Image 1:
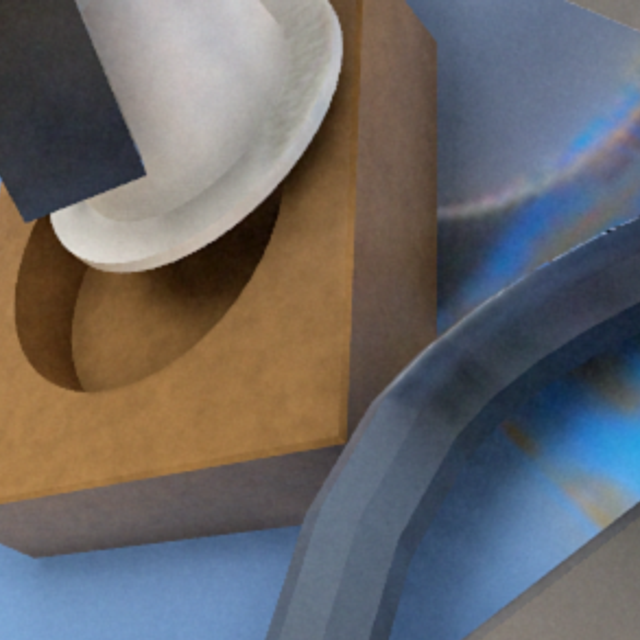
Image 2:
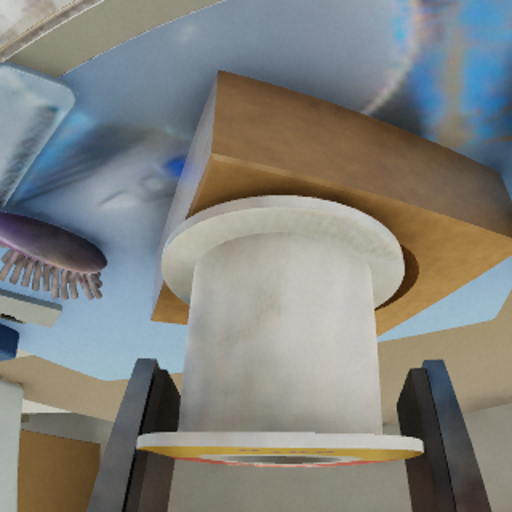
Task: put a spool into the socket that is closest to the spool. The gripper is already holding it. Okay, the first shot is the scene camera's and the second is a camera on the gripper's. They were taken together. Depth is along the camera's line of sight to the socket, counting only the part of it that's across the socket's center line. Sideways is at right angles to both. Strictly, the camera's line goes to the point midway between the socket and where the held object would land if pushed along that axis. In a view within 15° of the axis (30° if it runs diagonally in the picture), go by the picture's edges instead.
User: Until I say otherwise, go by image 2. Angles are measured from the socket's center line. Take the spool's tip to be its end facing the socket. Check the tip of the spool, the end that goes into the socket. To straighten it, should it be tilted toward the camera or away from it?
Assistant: Toward the camera

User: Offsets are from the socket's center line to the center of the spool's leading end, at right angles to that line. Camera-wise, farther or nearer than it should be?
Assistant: Nearer

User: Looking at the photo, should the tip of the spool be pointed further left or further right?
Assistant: It should be pointed further left.

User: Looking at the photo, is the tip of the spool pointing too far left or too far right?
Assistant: It's pointing too far right.

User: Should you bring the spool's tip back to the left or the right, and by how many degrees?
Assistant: The left, 4°

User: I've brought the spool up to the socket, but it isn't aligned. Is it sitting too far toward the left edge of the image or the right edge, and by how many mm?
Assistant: The left edge, 7.4 mm

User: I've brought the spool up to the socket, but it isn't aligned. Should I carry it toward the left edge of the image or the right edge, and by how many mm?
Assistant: The right edge, 7.4 mm

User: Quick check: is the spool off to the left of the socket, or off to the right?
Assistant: It's off to the left.
